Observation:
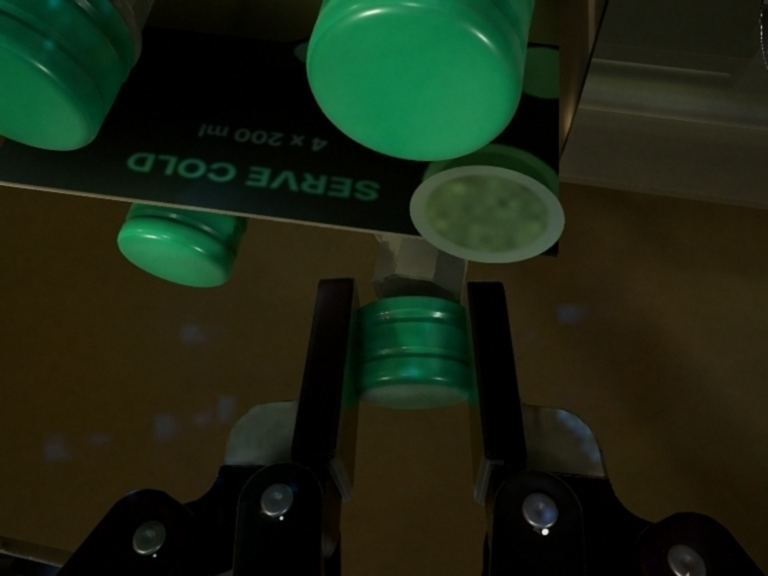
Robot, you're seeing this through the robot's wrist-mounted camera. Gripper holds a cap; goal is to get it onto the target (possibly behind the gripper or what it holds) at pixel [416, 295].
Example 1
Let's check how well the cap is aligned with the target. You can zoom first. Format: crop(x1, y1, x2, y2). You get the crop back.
crop(280, 230, 510, 460)
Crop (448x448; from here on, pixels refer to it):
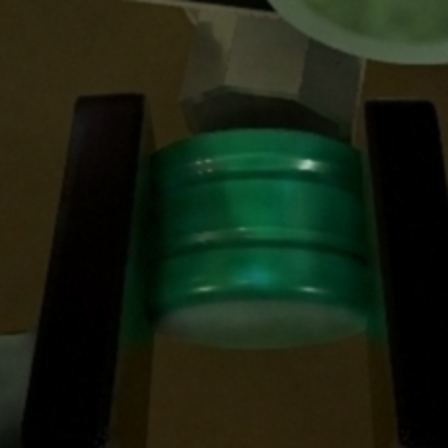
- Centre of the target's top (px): (265, 128)
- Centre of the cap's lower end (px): (255, 170)
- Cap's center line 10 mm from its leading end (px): (255, 259)
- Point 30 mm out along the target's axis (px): (216, 398)
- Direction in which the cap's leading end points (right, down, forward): [0.02, -0.91, 0.41]
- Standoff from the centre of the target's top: 5 mm
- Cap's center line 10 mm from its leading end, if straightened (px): (239, 257)
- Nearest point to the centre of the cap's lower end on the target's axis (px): (258, 169)
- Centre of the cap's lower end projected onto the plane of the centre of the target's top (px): (263, 129)

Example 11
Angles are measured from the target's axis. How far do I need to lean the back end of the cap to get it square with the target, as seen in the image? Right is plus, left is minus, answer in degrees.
-10°

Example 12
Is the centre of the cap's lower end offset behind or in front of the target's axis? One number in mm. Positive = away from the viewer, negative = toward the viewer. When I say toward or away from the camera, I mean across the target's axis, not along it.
0
